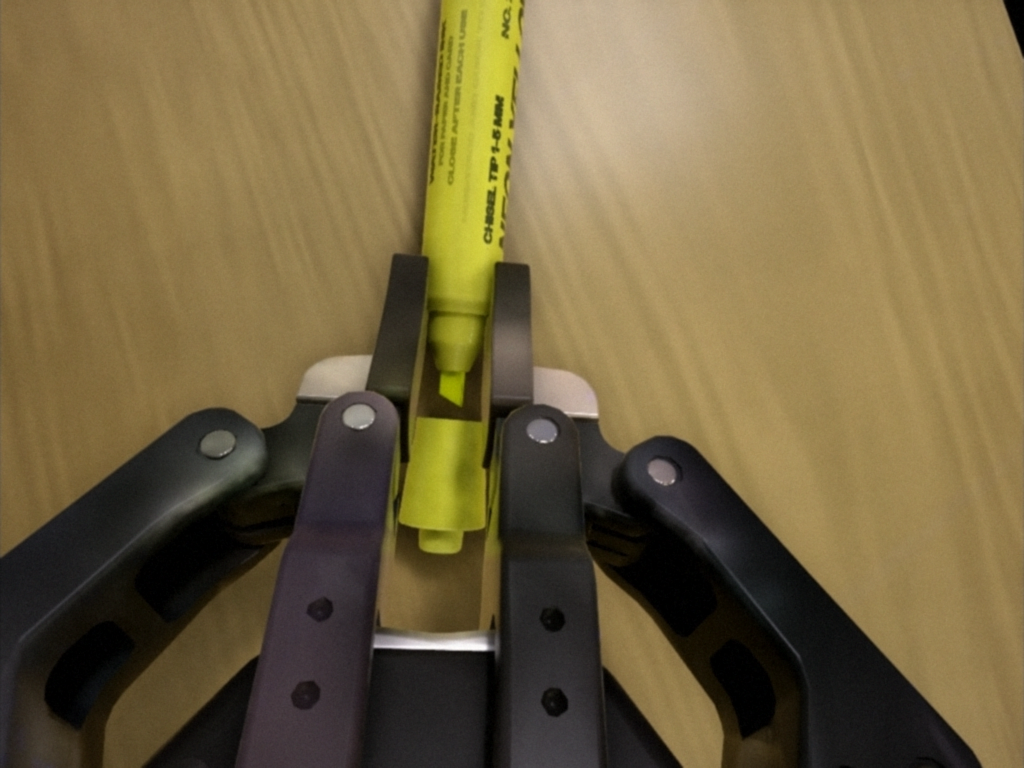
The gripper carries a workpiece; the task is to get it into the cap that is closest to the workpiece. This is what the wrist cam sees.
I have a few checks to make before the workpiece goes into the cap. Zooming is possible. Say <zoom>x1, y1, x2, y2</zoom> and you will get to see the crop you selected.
<zoom>340, 280, 520, 460</zoom>
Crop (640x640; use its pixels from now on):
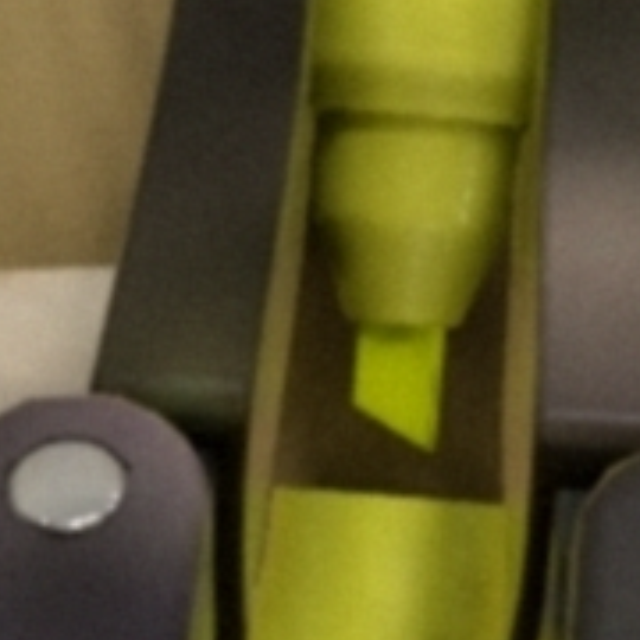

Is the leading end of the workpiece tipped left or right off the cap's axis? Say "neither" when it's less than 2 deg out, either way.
neither

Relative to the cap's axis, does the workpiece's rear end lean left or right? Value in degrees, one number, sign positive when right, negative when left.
0

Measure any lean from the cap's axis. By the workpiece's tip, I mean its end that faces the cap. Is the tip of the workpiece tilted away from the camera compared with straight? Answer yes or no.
yes

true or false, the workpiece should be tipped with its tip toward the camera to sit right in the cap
true
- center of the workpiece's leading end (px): (407, 447)
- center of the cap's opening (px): (395, 497)
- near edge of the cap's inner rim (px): (394, 497)
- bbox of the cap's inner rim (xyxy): [288, 488, 500, 506]
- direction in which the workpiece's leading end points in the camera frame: [-0.09, 0.99, 0.06]
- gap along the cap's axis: 3.0 mm
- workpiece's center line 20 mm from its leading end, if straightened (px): (436, 118)
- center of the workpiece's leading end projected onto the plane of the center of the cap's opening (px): (403, 498)
